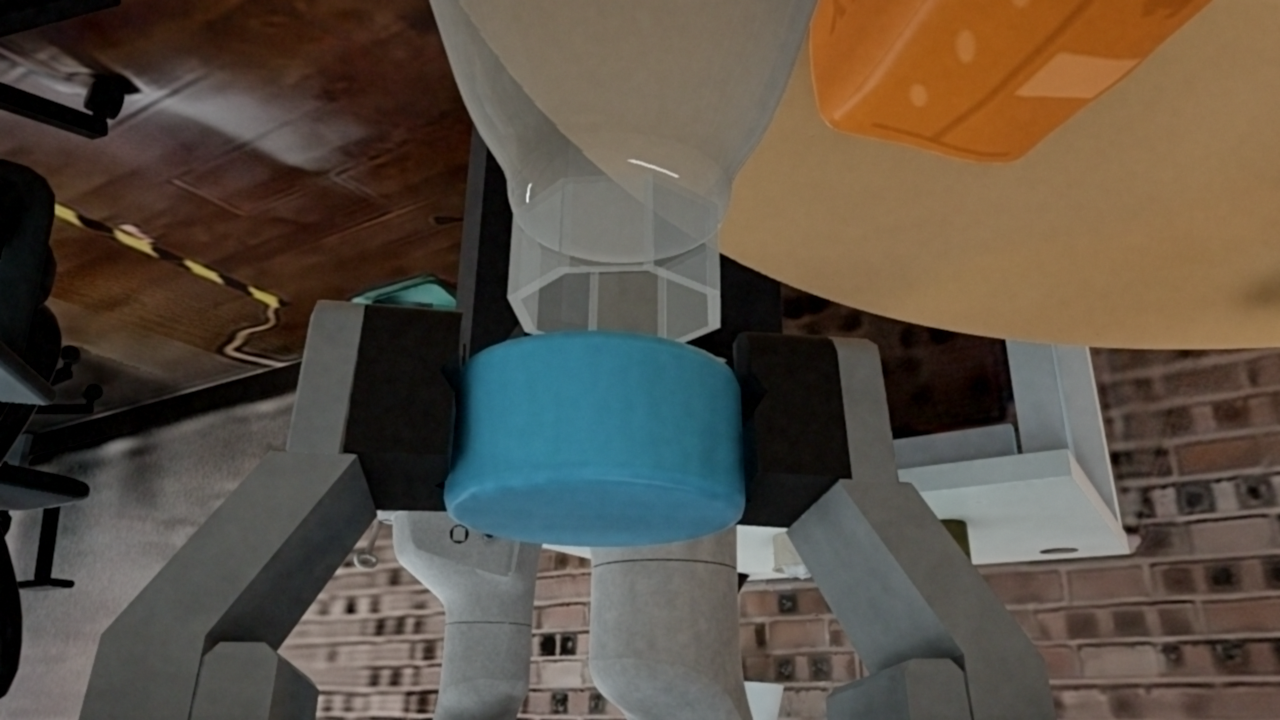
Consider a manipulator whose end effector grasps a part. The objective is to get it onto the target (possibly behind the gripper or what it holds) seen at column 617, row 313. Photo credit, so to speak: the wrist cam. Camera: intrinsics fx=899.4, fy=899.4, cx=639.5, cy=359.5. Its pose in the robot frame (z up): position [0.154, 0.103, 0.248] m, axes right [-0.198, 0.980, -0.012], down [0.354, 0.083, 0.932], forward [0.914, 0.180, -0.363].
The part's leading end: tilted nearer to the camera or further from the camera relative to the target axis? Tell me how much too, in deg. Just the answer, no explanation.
2° further
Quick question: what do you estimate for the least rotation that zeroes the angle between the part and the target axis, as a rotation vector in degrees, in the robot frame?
[0, 2, 0]
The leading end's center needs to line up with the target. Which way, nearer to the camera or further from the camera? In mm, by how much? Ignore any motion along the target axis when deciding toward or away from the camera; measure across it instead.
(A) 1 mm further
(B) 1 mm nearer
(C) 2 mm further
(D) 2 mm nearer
C
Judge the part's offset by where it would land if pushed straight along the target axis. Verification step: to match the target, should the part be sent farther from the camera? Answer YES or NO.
YES
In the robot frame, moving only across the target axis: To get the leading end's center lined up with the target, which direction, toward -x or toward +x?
+x
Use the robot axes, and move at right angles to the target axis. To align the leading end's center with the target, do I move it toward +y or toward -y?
+y
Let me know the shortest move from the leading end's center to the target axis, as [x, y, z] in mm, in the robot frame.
[2.2, 2.3, 0.0]
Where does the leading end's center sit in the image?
(598, 385)
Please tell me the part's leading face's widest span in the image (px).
284
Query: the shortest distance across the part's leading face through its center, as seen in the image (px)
105
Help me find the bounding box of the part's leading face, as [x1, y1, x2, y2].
[456, 324, 739, 429]
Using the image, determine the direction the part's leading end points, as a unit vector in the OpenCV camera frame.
[0.00, -0.92, 0.39]
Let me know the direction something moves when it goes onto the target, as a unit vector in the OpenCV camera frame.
[0.01, -0.93, 0.36]
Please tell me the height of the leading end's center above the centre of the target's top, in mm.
10
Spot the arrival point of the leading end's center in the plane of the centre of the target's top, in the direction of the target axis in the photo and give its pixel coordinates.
(601, 303)
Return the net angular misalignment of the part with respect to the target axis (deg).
2
